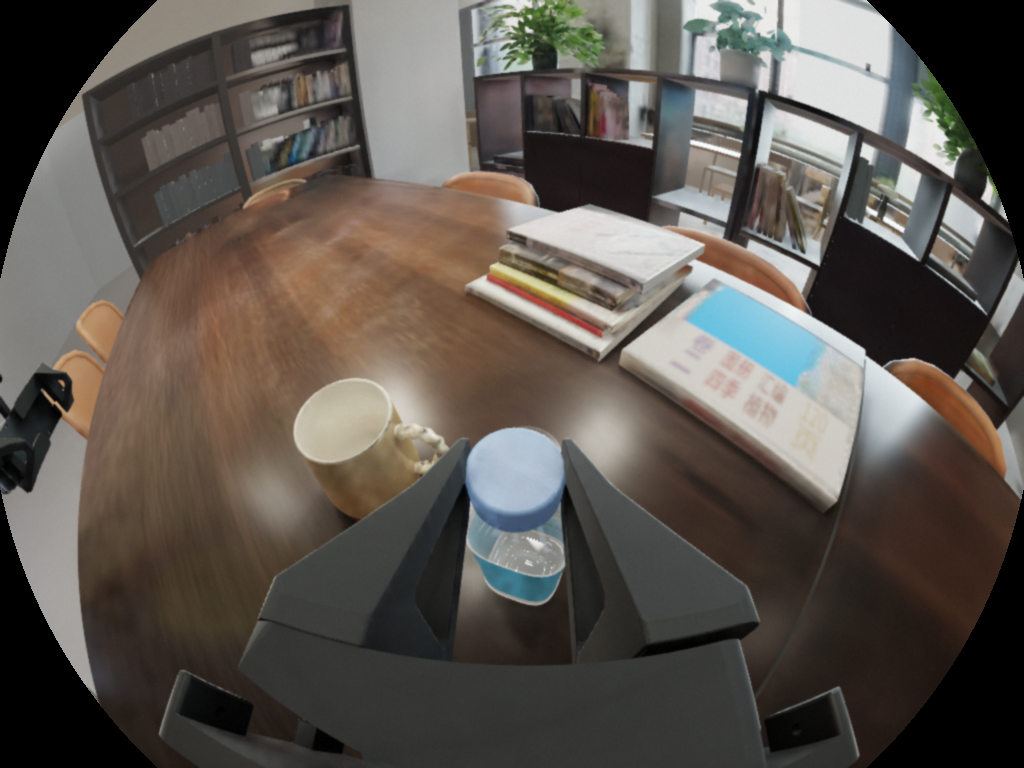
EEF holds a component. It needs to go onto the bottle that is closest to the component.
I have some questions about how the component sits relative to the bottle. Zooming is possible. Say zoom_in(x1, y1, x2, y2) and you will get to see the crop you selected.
zoom_in(430, 360, 660, 590)
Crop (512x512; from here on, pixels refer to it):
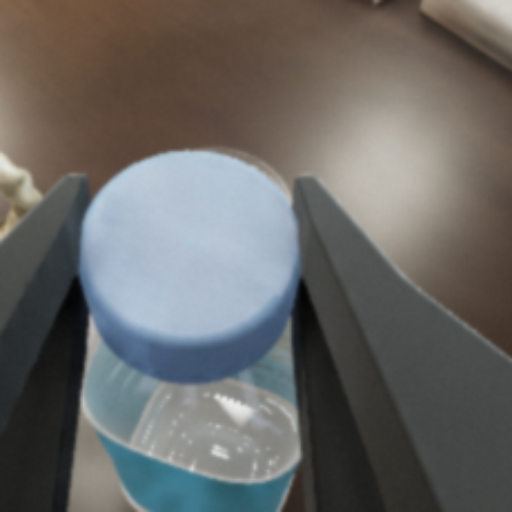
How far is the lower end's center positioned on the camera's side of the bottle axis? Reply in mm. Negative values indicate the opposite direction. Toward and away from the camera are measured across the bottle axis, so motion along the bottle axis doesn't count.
+17.4
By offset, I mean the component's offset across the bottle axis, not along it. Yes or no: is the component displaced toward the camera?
Yes
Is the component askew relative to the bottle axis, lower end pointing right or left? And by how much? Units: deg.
1° left
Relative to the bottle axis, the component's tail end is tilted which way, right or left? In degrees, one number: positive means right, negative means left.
+1
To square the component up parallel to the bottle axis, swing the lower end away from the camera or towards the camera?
towards
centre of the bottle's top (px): (214, 208)
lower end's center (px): (190, 288)
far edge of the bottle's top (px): (211, 145)
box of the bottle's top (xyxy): [133, 146, 294, 279]
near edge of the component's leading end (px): (192, 386)
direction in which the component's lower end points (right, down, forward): [0.02, 0.65, 0.76]
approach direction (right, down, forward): [0.03, 0.71, 0.71]
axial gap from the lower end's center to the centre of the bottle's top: 4.4 mm
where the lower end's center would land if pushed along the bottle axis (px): (191, 302)
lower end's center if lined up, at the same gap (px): (214, 193)
